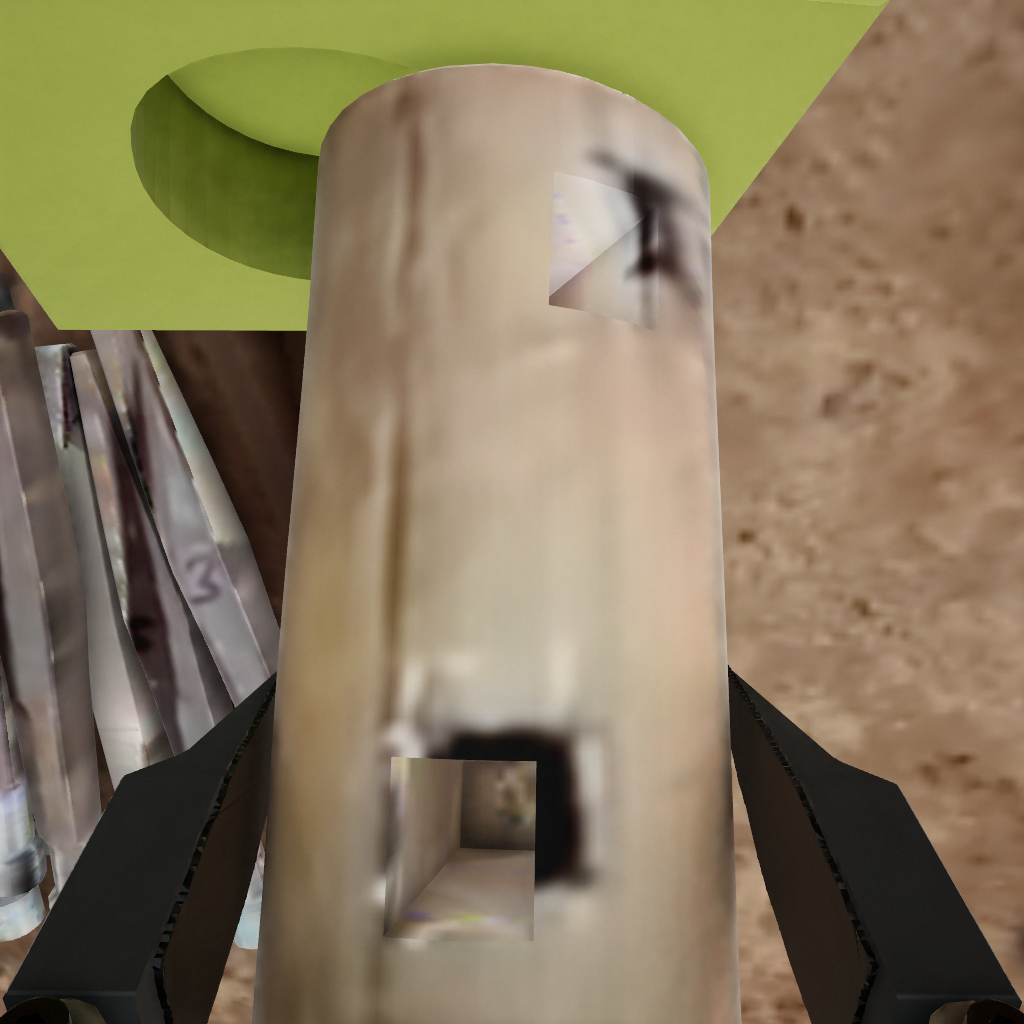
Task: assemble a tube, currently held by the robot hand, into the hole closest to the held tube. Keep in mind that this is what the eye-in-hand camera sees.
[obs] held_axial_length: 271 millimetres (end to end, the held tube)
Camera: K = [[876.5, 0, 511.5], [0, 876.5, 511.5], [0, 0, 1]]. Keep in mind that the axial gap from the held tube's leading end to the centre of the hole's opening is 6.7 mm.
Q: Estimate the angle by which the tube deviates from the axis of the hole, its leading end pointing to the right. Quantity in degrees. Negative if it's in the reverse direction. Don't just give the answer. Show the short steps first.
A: Leading end at (507, 193)
50 mm back along its center line: (500, 486)
If it were straight, that would be at (534, 484)
The difference has a component of 33.5 px to the left
At about 6.5 px/mm, that's 33.5 / 6.5 = 5.2 mm
Its rear end leans asin(5.2 / 50) = 6° that way, so its leading end points to the right
Final answer: +6
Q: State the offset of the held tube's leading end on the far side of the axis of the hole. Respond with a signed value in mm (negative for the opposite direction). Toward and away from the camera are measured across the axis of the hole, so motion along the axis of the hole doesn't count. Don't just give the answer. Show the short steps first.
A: Leading end at (507, 193), hole at (329, 189)
Gap along the axis ≈ 6.7 mm
Pushed straight in, it lands at (503, 157)
Its miss has a component of 25.5 px nearer to the camera
Scale that way ≈ 3.55 px/mm
Offset = 25.5 / 3.55 = 7.2 mm
Final answer: -7.2
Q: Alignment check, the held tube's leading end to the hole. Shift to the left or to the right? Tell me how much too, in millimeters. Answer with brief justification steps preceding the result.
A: Leading end at (507, 193), hole at (329, 189)
Gap along the axis ≈ 6.7 mm
Pushed straight in, it lands at (503, 157)
Its miss has a component of 176.2 px to the right
Scale that way ≈ 5.92 px/mm
Offset = 176.2 / 5.92 = 29.8 mm
Final answer: left, 29.8 mm
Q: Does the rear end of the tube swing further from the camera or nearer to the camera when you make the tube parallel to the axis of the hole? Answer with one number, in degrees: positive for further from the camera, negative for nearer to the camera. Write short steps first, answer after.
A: Leading end at (507, 193)
50 mm back along its center line: (500, 486)
If it were straight, that would be at (534, 484)
The difference has a component of 1.6 px further from the camera
At about 1.73 px/mm, that's 1.6 / 1.73 = 0.9 mm
Its rear end leans asin(0.9 / 50) = 1° that way, so its leading end points nearer to the camera
Final answer: -1
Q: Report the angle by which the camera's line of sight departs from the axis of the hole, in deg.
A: 57°
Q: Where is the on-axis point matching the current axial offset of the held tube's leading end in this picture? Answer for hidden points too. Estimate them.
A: (331, 223)
